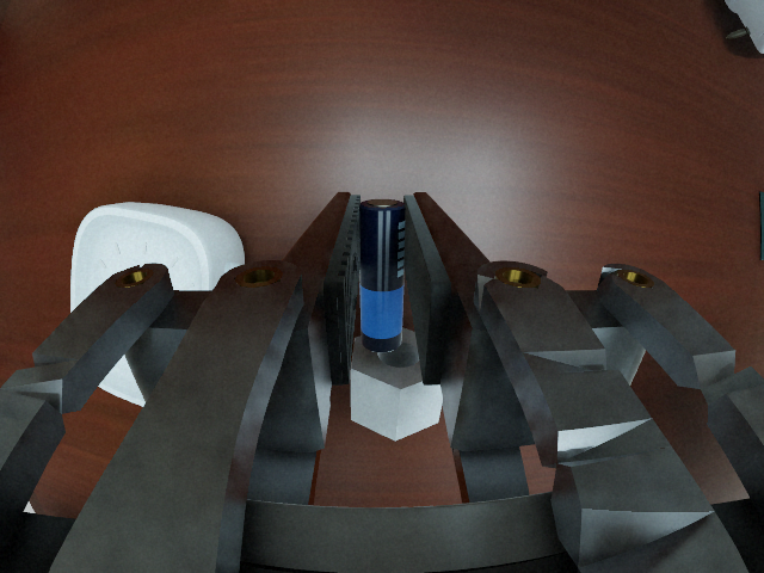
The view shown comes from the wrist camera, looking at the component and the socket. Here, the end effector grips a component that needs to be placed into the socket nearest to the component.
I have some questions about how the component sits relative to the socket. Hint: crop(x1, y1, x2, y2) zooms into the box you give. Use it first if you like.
crop(270, 190, 480, 400)
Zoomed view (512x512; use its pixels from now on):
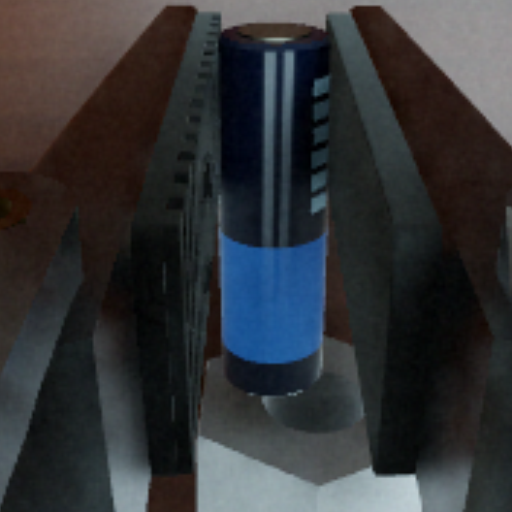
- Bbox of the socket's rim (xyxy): [263, 370, 367, 432]
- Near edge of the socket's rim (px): (314, 432)
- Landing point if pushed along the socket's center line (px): (271, 398)

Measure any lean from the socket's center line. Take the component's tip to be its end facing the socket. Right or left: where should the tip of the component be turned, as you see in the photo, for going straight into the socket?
left

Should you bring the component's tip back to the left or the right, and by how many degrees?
The left, 2°

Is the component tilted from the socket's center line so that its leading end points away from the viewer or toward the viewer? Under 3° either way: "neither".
neither
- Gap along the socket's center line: 3.4 mm
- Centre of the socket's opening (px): (315, 400)
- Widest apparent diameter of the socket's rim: 104 px
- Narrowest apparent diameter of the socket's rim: 62 px
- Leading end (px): (272, 379)
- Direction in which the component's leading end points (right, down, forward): [-0.01, 0.90, 0.43]
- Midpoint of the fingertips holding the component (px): (273, 91)
